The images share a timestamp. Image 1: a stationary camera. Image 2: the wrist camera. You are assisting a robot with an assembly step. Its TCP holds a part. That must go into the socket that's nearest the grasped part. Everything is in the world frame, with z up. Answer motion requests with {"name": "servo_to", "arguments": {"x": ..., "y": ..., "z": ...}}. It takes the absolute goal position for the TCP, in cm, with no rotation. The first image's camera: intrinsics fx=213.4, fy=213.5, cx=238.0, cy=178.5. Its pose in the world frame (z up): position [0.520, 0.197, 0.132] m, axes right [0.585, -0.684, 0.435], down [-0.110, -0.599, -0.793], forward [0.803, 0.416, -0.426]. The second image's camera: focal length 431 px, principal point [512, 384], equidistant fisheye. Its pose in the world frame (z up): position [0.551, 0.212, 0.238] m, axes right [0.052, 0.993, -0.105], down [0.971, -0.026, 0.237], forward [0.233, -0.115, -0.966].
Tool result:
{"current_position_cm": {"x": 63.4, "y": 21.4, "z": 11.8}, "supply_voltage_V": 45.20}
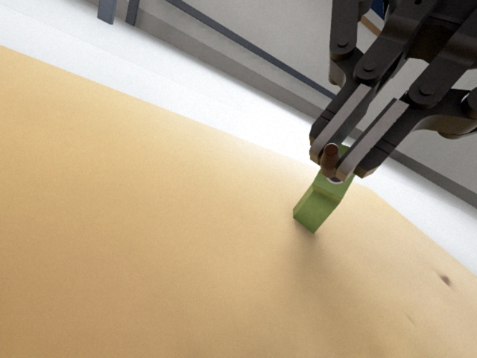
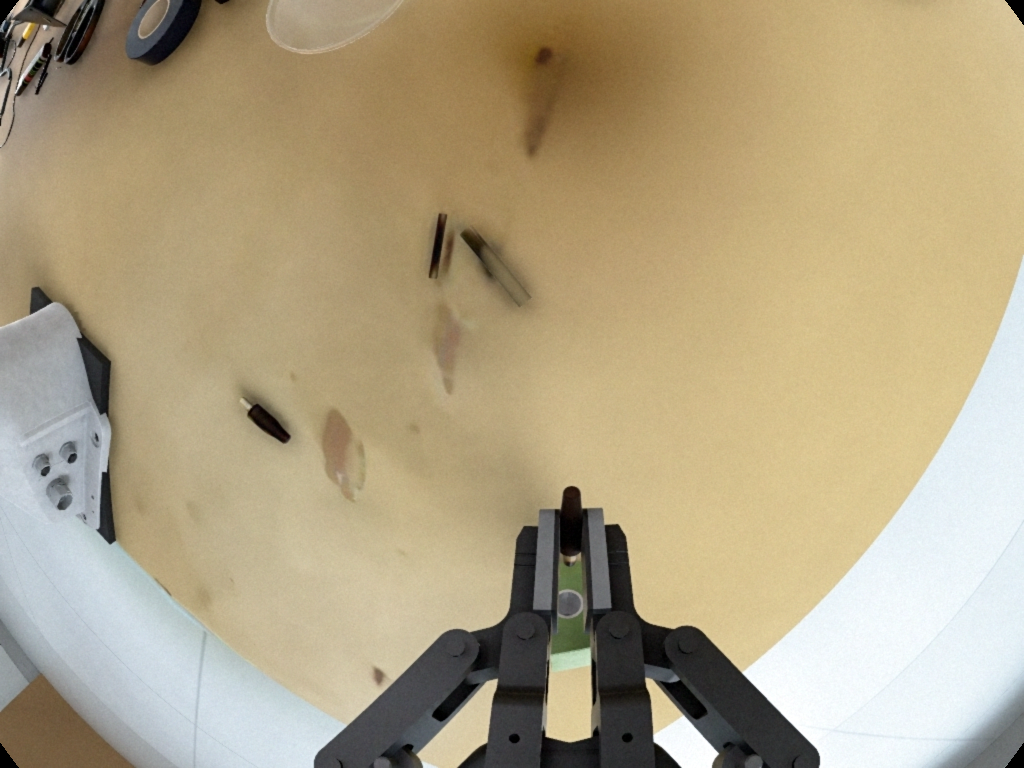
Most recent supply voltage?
45.20 V
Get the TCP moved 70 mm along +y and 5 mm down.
{"name": "servo_to", "arguments": {"x": 63.4, "y": 28.4, "z": 11.3}}
